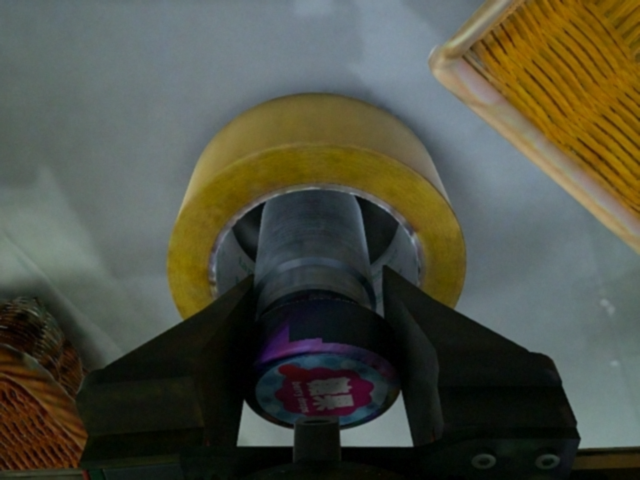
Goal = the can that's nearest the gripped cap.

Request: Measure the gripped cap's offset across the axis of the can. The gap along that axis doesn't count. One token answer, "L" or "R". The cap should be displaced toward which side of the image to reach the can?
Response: L

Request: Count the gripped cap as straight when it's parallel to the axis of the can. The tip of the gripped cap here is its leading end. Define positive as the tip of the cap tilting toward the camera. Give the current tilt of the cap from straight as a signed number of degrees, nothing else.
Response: 10

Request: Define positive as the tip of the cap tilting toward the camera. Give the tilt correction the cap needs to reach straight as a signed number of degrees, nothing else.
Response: -10

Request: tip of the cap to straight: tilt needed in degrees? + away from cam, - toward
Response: +10°
